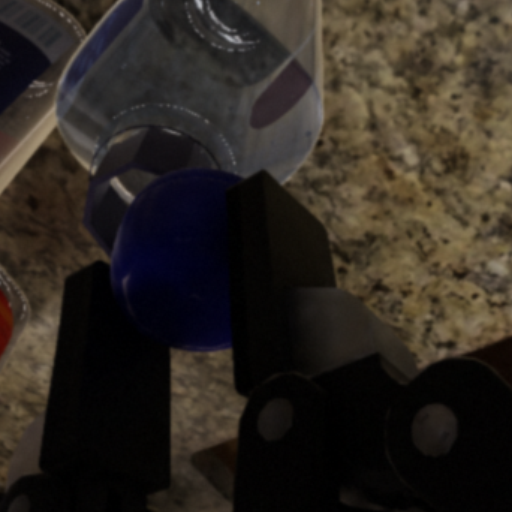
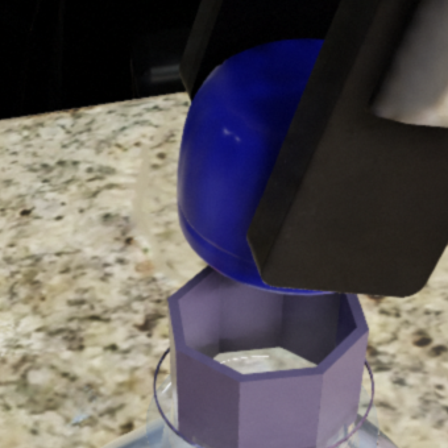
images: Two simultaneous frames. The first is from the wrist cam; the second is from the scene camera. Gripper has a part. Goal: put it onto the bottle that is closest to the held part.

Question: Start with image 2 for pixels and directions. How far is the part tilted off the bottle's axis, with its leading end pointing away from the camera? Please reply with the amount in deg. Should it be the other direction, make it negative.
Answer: +1
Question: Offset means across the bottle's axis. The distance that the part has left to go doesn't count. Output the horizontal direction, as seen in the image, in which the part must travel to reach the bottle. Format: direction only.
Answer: left
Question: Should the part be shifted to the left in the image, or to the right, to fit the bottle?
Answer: It should be shifted to the left.
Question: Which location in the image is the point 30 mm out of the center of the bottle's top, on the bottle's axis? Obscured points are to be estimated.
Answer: [273, 109]
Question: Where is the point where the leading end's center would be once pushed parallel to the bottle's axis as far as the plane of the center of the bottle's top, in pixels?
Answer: [290, 251]
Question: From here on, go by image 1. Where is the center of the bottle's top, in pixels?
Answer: [145, 219]
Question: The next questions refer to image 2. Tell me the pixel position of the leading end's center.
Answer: [291, 224]
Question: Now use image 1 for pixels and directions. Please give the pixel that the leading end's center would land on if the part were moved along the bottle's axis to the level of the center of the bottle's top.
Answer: [210, 217]
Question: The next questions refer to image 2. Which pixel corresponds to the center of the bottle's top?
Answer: [264, 313]
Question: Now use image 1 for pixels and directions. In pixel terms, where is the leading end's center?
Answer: [207, 230]
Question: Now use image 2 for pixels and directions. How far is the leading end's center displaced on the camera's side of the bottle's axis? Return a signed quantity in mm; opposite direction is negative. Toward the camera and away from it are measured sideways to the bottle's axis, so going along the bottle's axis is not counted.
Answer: -13
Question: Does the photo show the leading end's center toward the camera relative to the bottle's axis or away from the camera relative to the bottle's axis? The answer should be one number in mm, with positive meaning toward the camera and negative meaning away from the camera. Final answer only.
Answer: -13
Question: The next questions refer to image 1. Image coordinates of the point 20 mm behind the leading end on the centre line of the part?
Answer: [192, 302]
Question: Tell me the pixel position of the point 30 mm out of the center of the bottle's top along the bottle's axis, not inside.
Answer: [105, 316]
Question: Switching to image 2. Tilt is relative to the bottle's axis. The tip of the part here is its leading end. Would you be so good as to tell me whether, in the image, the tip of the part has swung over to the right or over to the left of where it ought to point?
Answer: It has swung 5° over to the left.
